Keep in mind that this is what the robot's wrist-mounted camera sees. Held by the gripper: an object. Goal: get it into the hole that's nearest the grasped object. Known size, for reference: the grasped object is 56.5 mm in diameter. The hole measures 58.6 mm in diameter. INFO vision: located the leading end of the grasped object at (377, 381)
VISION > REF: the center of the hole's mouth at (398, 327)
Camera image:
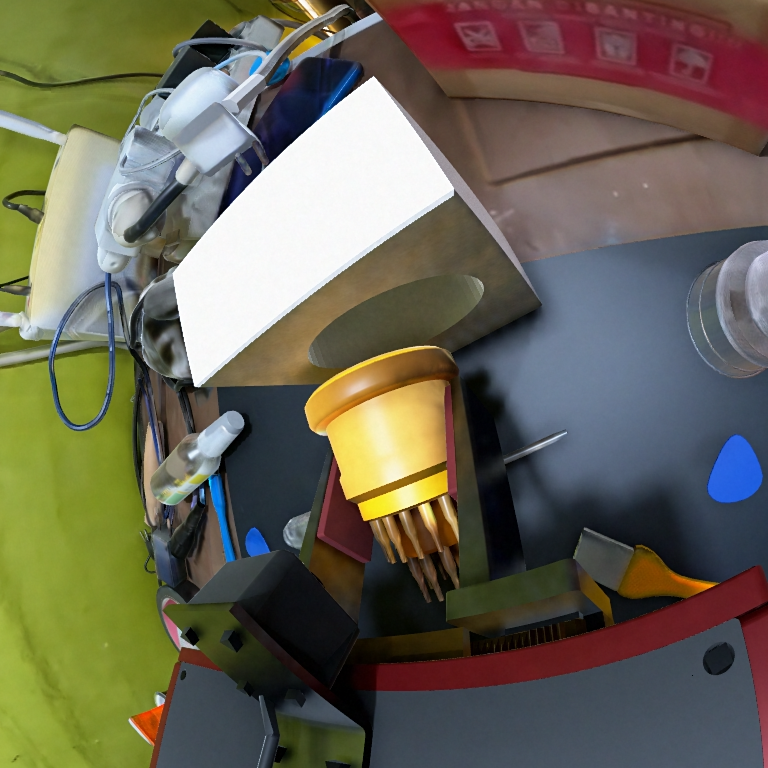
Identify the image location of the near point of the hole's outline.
(389, 289)

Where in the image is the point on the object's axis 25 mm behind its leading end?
(403, 446)

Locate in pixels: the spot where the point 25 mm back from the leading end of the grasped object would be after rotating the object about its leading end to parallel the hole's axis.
(403, 446)

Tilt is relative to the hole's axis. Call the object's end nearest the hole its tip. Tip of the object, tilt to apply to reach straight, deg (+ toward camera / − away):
3.9°

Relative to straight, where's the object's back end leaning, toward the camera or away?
It's leaning toward the camera.

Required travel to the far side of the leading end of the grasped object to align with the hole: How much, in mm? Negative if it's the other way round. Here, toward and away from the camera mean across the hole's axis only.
-22

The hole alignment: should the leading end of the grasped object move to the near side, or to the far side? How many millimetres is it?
22 mm to the near side

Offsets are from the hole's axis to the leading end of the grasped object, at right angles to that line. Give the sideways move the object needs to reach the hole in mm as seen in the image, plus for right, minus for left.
+13 mm

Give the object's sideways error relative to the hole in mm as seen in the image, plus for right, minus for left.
-13 mm

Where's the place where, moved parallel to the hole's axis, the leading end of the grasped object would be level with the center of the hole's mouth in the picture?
(369, 359)

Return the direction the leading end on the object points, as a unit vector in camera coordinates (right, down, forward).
[-0.35, -0.90, 0.26]

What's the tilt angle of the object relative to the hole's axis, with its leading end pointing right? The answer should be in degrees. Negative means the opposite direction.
0.1
